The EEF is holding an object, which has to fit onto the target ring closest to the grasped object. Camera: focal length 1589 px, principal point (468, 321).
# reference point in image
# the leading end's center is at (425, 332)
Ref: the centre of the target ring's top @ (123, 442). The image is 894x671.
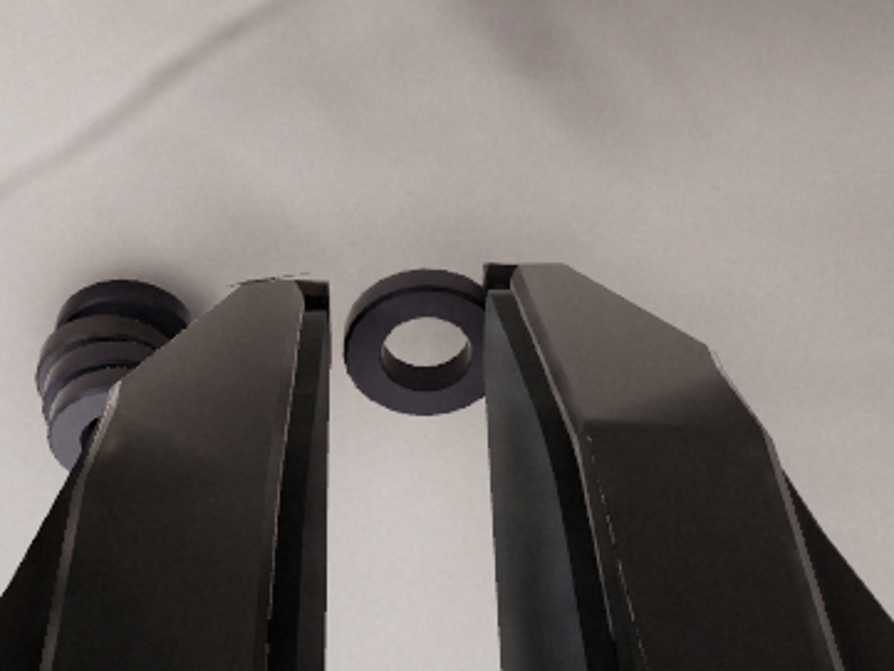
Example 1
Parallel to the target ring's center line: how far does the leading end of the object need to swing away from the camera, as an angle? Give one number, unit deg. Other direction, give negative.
-4
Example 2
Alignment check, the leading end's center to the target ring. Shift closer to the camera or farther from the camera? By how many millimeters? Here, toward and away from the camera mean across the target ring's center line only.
Farther, 12.9 mm
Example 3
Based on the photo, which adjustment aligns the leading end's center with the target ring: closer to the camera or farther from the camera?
Farther
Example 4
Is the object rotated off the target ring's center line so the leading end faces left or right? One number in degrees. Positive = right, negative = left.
2
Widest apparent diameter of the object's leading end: 164 px
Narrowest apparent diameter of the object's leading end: 130 px
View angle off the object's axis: 37°
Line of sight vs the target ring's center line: 46°
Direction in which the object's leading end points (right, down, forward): [-0.05, -0.60, 0.80]
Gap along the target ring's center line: 3.3 mm
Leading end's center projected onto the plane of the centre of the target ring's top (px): (422, 296)
